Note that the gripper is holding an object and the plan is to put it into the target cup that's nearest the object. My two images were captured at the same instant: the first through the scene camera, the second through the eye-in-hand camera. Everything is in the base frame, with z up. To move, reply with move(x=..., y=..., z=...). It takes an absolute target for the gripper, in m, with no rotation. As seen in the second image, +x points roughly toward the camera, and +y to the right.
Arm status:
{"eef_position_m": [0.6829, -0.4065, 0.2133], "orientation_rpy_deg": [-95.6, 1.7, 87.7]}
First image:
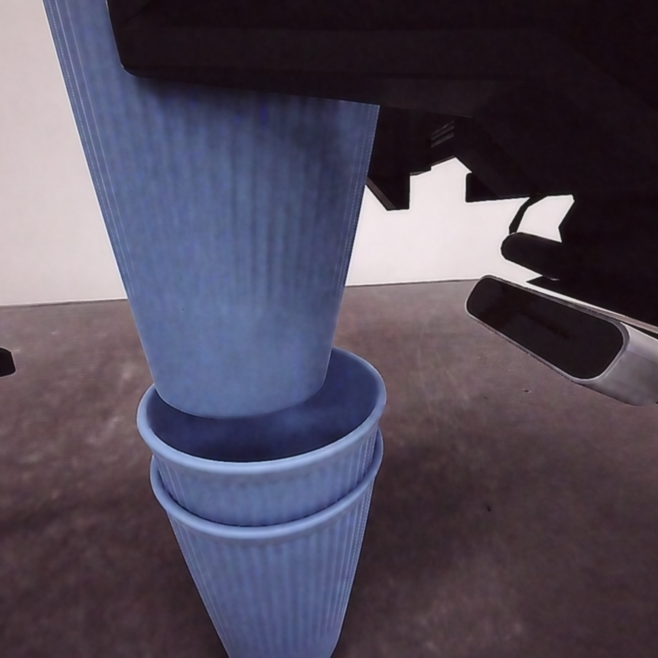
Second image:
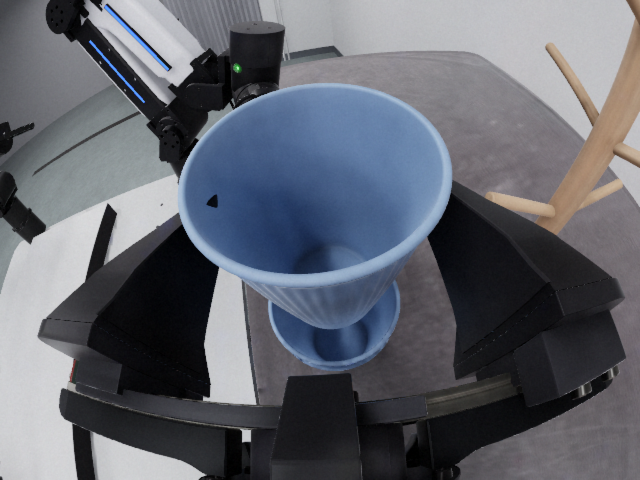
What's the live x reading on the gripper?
0.6829
